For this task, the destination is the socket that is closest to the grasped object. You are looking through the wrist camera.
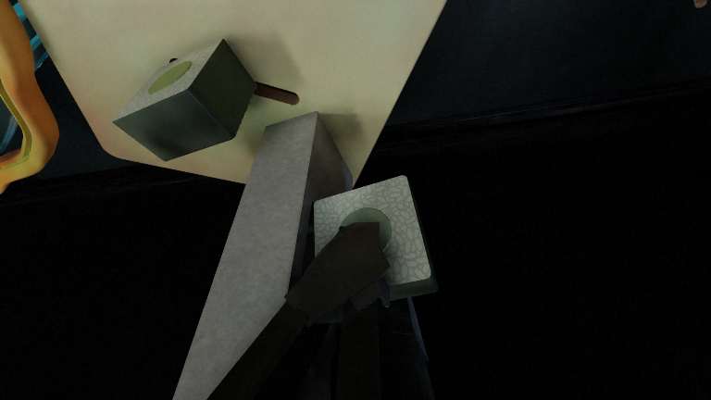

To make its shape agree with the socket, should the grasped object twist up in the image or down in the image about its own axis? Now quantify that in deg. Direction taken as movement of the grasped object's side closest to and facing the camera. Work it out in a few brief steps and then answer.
Across its leading end, its midline runs from [325, 213] to [329, 305]
Matched to the socket, that would run from [327, 215] to [327, 304]
So it's rolled about 7° down in the image
Answer: up, 7°

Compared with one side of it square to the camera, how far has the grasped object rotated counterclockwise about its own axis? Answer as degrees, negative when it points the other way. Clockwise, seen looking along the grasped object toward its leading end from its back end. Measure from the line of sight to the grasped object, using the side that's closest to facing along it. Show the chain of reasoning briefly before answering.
Across its leading end, its midline runs from [325, 213] to [329, 305]
Square to the camera, that would run from [317, 208] to [337, 304]
So it's rolled about 23° clockwise
Answer: -23

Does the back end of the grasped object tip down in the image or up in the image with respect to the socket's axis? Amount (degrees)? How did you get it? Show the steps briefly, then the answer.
Leading end at [327, 255]
30 mm back along its center line: [402, 236]
If it were straight, that would be at [404, 244]
The difference has a component of 7.5 px up in the image
At about 2.84 px/mm, that's 7.5 / 2.84 = 2.6 mm
Its back end leans asin(2.6 / 30) = 5° that way, so its leading end points down in the image
Answer: up, 5°
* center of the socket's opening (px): [319, 256]
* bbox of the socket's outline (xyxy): [297, 200, 334, 316]
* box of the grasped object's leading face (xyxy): [313, 201, 341, 309]
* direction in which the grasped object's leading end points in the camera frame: [-0.93, 0.27, 0.24]
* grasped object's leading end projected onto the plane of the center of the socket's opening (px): [318, 256]
